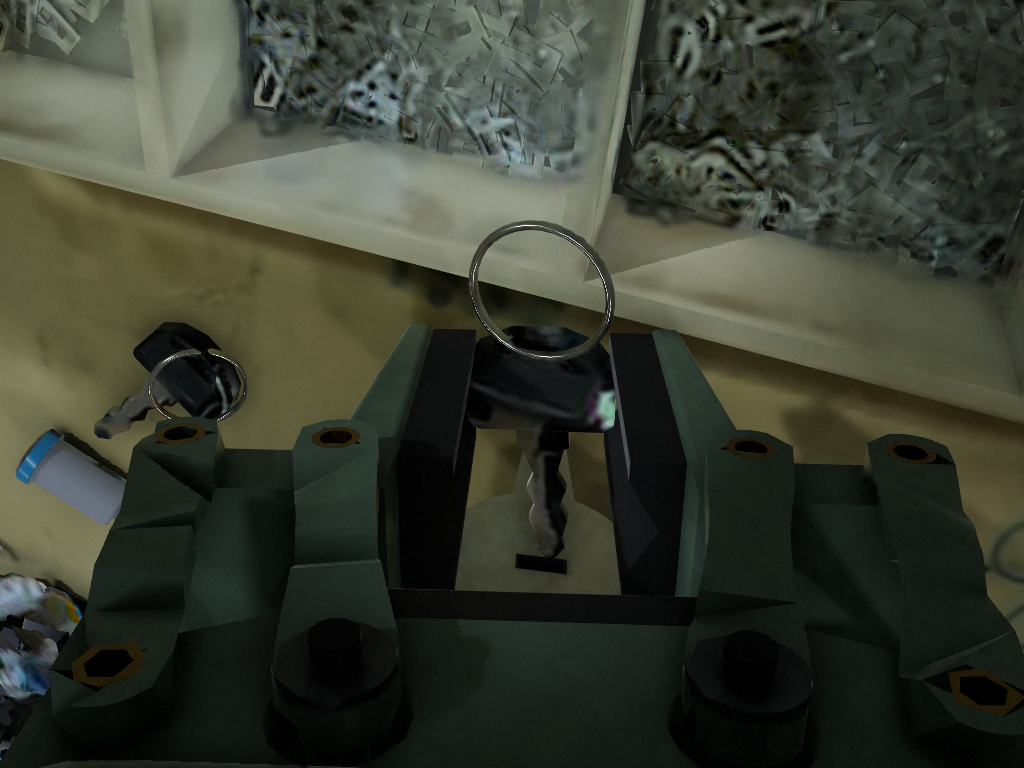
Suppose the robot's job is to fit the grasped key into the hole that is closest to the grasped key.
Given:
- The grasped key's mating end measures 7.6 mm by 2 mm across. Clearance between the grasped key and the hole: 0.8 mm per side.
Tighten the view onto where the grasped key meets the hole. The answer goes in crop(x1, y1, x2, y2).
crop(480, 480, 620, 620)
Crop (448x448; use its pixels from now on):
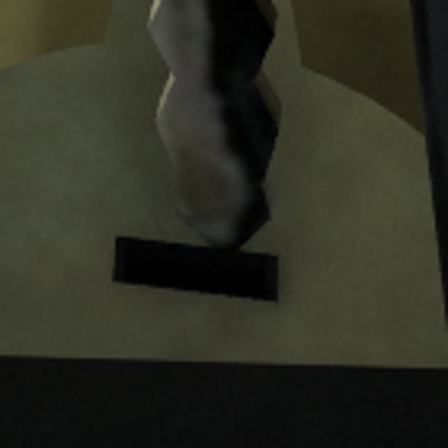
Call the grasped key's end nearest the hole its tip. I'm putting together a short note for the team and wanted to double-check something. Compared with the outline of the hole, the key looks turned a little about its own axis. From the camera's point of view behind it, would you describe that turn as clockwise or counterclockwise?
Clockwise
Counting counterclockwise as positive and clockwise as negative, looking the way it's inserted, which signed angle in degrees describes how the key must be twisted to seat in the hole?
5°
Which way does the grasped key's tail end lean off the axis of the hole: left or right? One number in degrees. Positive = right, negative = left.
-11
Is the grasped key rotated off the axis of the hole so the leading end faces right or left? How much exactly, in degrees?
right, 11 degrees
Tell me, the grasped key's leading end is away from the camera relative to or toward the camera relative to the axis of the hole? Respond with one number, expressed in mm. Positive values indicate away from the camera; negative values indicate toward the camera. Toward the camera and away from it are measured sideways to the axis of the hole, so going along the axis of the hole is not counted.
0.3
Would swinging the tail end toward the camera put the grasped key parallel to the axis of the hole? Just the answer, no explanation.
no
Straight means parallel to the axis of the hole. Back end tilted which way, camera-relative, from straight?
Toward the camera.
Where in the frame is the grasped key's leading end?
(227, 236)
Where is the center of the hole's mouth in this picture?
(195, 268)
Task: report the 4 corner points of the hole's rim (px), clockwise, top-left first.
(126, 239), (266, 257), (266, 297), (123, 280)
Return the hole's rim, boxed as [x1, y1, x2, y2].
[123, 239, 266, 297]
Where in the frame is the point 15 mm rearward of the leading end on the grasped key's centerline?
(216, 68)
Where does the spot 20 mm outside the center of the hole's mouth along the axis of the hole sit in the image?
(242, 40)
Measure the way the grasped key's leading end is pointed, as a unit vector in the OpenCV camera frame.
[0.07, 0.78, 0.62]
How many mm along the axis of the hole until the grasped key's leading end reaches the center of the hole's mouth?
3.1 mm
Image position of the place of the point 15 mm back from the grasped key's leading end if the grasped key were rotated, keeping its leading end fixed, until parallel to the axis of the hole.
(262, 65)
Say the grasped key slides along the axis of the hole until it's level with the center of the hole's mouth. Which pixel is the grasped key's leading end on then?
(219, 270)
